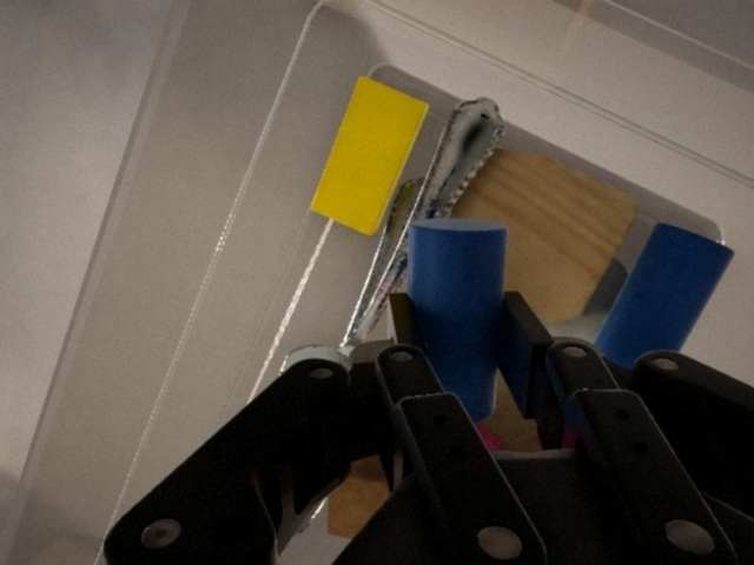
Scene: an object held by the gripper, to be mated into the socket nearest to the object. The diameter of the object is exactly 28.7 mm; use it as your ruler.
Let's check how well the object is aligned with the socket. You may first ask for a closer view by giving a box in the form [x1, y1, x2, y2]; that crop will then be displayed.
[210, 140, 620, 550]
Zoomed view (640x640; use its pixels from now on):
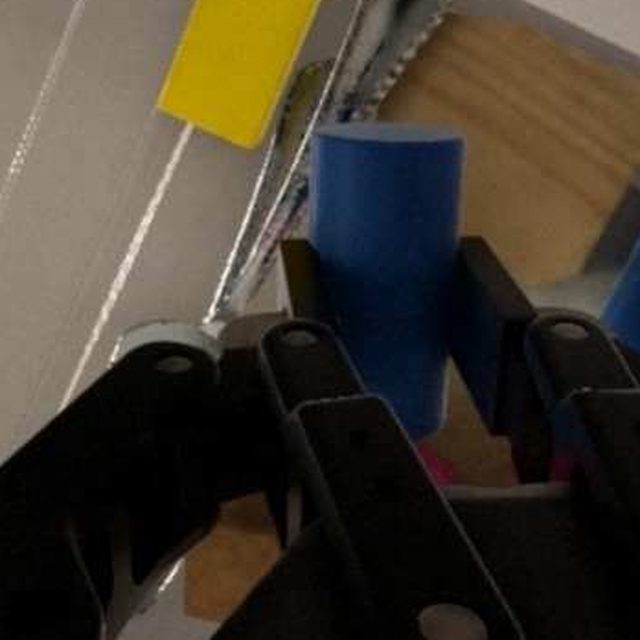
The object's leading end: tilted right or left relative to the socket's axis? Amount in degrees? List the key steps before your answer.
Leading end at (372, 414)
50 mm back along its center line: (385, 171)
If it were straight, that would be at (387, 170)
The difference has a component of 1.2 px left
At about 5.32 px/mm, that's 1.2 / 5.32 = 0.2 mm
Its tail end leans asin(0.2 / 50) = 0° that way
=> 0°
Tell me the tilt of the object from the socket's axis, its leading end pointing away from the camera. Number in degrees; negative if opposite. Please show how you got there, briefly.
Leading end at (372, 414)
50 mm back along its center line: (385, 171)
If it were straight, that would be at (387, 170)
The difference has a component of 0.6 px toward the camera
At about 0.84 px/mm, that's 0.6 / 0.84 = 0.7 mm
Its tail end leans asin(0.7 / 50) = 1° that way, so its leading end points away from the camera
=> 1
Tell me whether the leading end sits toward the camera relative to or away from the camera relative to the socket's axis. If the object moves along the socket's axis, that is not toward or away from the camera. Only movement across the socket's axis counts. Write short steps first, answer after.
Leading end at (372, 414), socket at (368, 472)
Gap along the axis ≈ 11.9 mm
Pushed straight in, it lands at (369, 467)
Its miss has a component of 4.8 px away from the camera
Scale that way ≈ 2.41 px/mm
Offset = 4.8 / 2.41 = 2.0 mm
=> away
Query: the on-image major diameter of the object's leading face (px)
143
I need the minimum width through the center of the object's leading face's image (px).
63
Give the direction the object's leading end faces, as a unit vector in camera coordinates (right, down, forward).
[-0.02, 0.97, 0.24]
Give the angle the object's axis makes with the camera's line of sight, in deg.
64
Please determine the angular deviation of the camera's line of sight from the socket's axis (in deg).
61
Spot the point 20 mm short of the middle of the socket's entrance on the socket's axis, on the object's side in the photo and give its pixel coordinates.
(374, 380)
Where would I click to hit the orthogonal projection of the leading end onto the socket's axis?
(371, 418)
